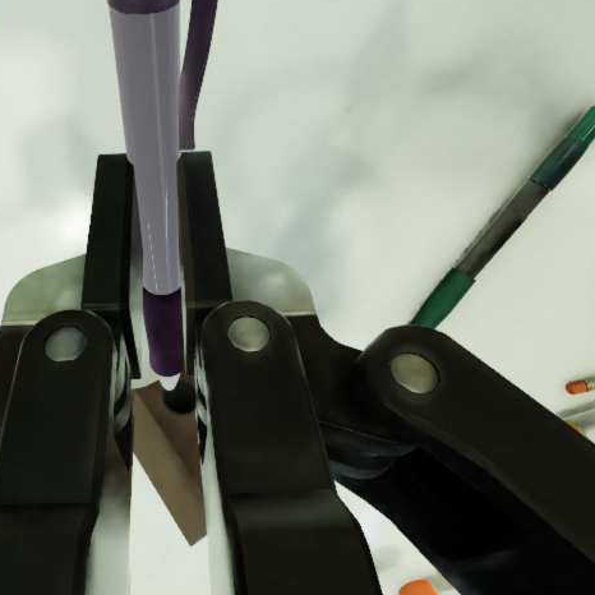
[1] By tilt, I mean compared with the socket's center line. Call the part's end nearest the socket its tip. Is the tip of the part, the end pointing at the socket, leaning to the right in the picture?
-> Yes
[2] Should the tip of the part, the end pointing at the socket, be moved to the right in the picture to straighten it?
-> No
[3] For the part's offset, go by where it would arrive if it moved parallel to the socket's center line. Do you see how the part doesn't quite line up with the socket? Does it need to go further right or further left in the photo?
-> It needs to go further right.
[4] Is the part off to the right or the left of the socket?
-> It's off to the left.
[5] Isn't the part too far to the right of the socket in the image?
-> No
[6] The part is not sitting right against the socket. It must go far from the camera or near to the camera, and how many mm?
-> Near to the camera, by 1.7 mm.
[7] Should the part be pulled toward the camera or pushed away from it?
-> pulled
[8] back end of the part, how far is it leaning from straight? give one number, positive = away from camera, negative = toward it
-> -3.6°
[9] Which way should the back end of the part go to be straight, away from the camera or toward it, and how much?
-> Away from the camera, 3.6 degrees.
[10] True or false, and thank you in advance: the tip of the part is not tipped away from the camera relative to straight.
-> False
